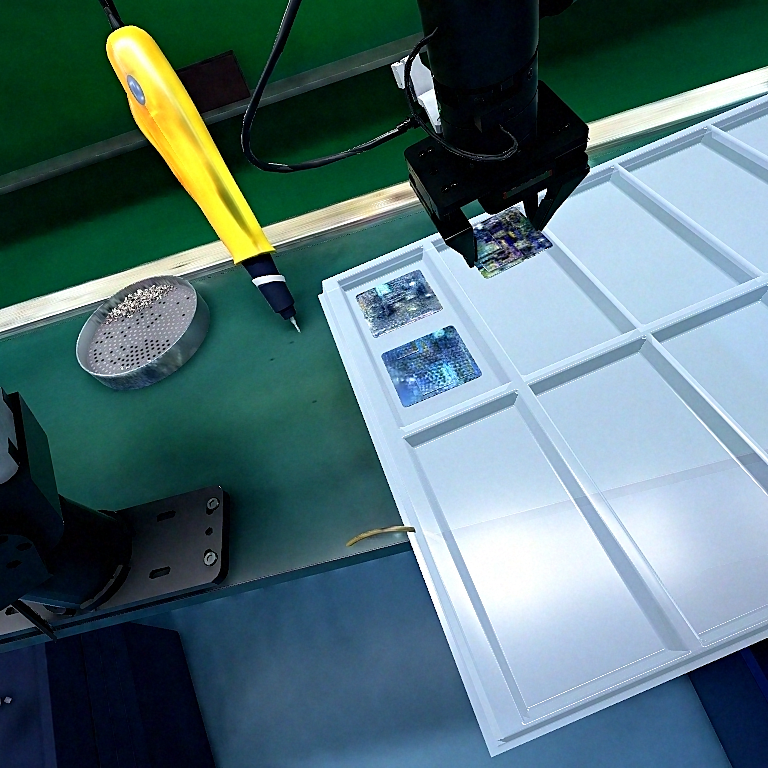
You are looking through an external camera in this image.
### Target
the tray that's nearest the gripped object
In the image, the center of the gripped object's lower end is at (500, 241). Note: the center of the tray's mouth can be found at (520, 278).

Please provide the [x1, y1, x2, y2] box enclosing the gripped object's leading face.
[453, 206, 554, 280]
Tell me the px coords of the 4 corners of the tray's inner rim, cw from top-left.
(430, 241), (519, 204), (638, 327), (522, 377)
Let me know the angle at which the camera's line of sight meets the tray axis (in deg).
45 degrees
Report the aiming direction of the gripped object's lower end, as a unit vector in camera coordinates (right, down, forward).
[0.33, 0.55, 0.77]
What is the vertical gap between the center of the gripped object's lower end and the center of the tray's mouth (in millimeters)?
20.7 mm
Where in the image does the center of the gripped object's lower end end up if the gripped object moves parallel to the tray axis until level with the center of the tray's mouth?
(501, 260)
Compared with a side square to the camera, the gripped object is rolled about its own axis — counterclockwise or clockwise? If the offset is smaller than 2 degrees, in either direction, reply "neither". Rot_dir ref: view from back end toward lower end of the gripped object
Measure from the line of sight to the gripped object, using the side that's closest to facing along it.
Counterclockwise
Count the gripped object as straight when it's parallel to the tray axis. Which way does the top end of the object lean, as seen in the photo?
Left
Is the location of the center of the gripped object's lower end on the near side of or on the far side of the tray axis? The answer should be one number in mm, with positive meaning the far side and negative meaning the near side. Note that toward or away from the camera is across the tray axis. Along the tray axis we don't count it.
23.2
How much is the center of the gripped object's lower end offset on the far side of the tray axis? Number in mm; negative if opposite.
23.2
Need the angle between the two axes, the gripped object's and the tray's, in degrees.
7 degrees
